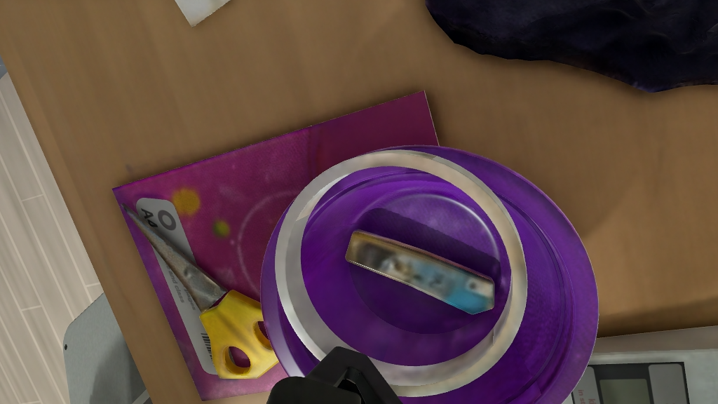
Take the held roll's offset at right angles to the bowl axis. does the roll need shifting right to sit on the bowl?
yes
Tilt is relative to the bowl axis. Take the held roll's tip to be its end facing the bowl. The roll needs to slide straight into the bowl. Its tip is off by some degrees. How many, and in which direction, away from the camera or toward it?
3 degrees, away from the camera.
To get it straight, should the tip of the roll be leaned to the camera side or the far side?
Lean it 3° to the camera side.
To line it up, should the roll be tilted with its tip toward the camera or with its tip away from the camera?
Tilt it 3° with its tip toward the camera.
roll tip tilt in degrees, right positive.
7
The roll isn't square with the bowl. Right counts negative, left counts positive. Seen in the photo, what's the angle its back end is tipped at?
7°
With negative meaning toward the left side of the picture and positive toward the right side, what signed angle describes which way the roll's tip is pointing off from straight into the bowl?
+7°
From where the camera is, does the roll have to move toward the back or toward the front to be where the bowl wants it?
back
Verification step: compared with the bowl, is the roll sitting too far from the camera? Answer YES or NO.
NO
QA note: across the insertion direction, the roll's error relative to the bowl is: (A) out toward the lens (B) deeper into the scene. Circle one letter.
A
